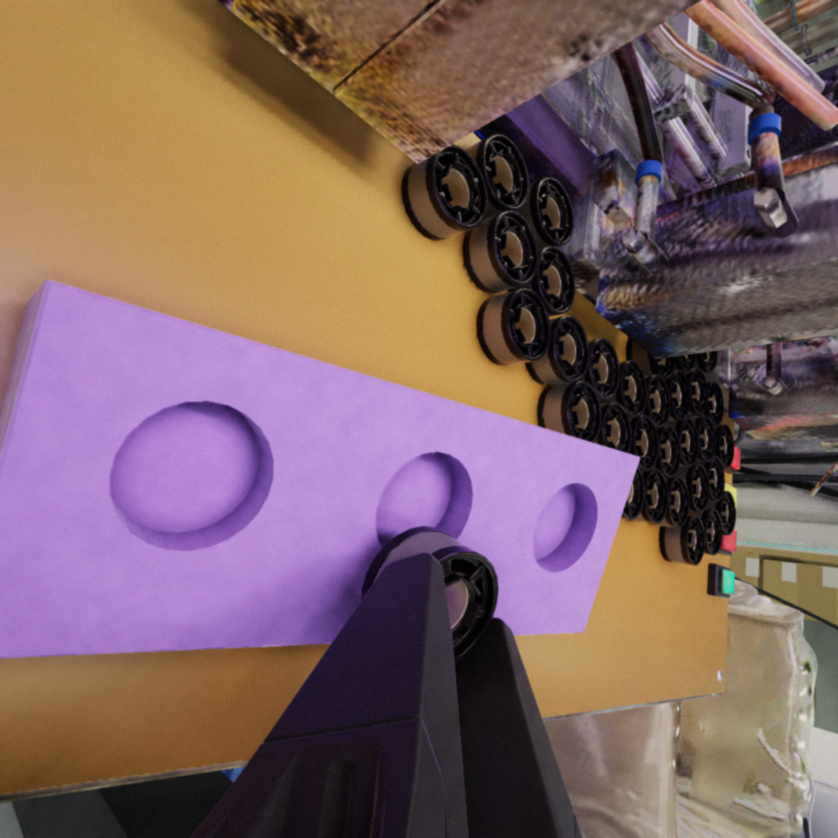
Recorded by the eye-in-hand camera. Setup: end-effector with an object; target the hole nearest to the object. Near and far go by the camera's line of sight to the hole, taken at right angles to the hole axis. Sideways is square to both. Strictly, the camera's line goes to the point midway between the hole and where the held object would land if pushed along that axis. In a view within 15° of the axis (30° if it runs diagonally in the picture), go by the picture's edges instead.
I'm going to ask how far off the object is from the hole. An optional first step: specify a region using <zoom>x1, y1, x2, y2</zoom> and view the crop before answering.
<zoom>220, 420, 570, 770</zoom>
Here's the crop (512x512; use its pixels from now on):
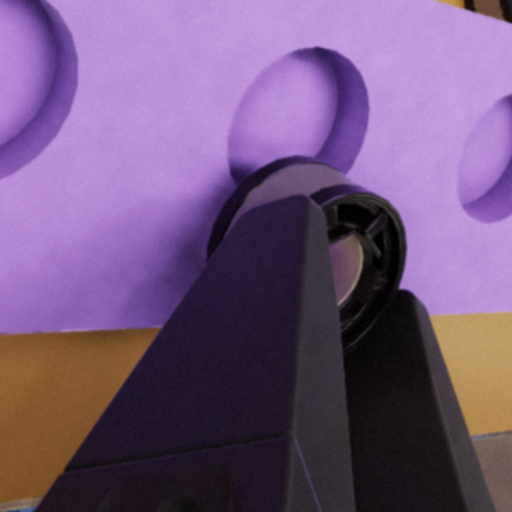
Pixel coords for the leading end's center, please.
[280, 236]
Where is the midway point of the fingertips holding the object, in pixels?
[326, 252]
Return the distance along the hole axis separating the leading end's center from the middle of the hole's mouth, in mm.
5.4 mm
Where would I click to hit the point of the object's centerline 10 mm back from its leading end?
[321, 268]
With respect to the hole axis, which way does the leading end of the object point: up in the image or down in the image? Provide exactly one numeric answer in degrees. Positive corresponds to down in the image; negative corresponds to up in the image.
0.9
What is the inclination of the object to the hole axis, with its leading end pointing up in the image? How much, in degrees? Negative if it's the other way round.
-0.9
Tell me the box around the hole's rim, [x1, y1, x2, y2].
[226, 46, 369, 211]
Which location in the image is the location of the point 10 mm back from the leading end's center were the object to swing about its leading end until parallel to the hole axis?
[319, 268]
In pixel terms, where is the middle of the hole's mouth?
[302, 130]
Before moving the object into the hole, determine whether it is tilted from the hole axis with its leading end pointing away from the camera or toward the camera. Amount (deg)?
toward, 0.9 degrees
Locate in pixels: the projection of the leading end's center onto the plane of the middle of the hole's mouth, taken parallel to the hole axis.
[262, 221]
